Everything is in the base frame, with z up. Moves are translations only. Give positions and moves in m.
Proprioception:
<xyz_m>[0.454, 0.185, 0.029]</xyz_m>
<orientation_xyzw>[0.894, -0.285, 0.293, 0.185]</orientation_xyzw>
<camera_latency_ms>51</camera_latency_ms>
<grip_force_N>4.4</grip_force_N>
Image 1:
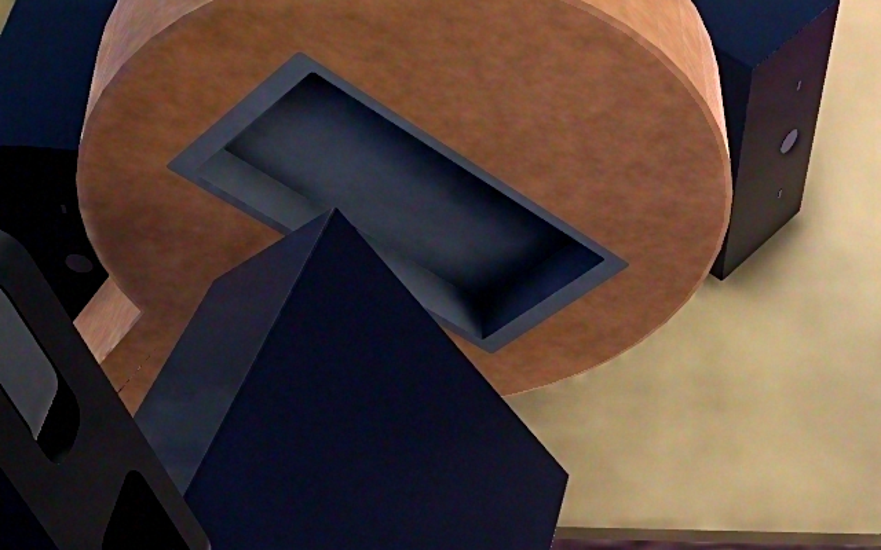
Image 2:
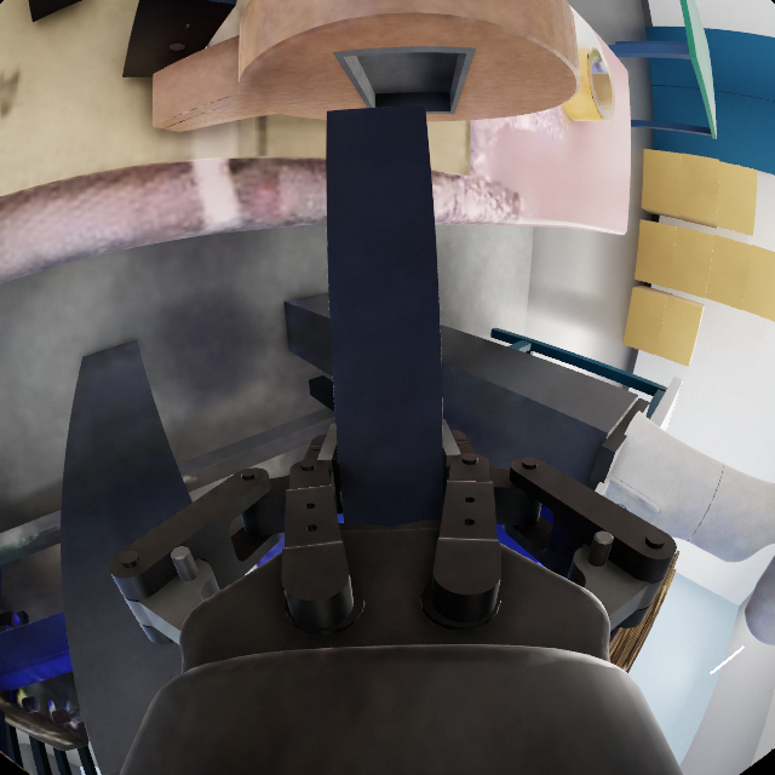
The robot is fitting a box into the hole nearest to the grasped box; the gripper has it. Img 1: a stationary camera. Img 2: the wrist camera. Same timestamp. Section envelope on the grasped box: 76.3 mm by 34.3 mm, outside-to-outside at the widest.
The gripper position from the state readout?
[0.454, 0.185, 0.029]

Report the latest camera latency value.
51 ms
